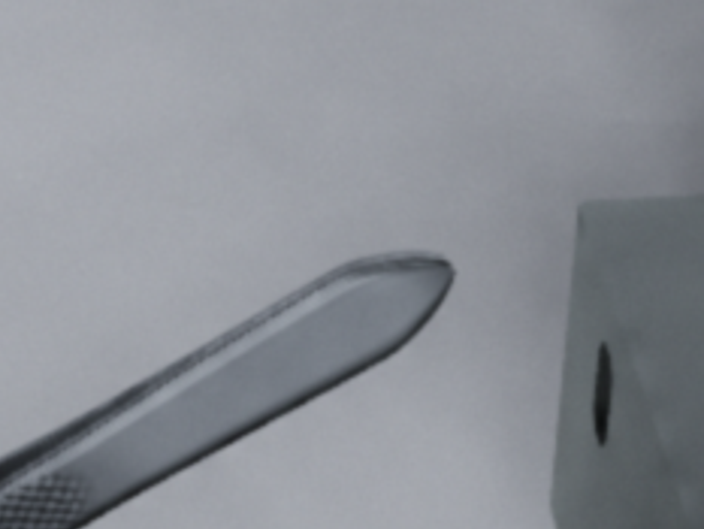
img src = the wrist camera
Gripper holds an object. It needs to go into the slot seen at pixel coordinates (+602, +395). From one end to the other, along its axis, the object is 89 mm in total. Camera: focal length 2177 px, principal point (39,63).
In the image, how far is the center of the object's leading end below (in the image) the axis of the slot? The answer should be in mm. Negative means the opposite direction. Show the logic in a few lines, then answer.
Leading end at (449,263), slot at (602,395)
Gap along the axis ≈ 9.9 mm
Pushed straight in, it lands at (591,256)
Its miss has a component of 139.1 px up in the image
Scale that way ≈ 14.46 px/mm
Offset = 139.1 / 14.46 = 9.6 mm
Final answer: -9.6

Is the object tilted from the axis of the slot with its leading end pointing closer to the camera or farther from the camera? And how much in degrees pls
closer, 6°

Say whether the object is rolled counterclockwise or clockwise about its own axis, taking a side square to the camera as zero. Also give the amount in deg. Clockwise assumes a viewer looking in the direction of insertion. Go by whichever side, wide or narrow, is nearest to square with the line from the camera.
clockwise, 31°

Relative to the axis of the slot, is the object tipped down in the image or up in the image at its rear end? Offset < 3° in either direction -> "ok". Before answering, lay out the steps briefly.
Leading end at (449,263)
30 mm back along its center line: (79,472)
If it were straight, that would be at (23,285)
The difference has a component of 190.6 px down in the image
At about 14.28 px/mm, that's 190.6 / 14.28 = 13.3 mm
Its rear end leans asin(13.3 / 30) = 26° that way, so its leading end points up in the image
Final answer: down
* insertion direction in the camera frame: [1.00, -0.05, -0.03]
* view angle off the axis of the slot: 78°
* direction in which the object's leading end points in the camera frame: [0.86, -0.50, -0.05]
